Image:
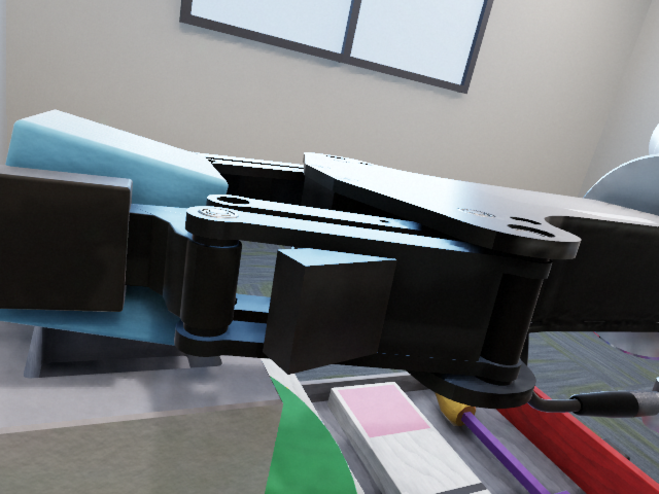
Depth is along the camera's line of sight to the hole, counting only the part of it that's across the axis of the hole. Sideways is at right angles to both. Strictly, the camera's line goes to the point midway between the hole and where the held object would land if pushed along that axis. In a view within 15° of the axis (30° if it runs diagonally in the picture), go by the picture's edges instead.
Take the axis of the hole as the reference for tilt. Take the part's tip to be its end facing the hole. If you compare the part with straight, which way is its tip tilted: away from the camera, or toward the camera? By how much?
Toward the camera, 3 degrees
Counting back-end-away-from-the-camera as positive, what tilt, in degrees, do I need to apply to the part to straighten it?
-3 degrees
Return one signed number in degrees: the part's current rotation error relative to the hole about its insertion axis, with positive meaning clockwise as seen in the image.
4
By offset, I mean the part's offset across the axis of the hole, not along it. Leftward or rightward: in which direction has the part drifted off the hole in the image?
Leftward
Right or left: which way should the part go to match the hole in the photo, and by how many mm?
Right, 6.4 mm
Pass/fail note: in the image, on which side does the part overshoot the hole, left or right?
Left
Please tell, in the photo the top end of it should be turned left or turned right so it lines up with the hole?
left
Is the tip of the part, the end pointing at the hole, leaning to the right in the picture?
No
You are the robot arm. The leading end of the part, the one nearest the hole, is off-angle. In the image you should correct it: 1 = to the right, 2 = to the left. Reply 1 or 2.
1
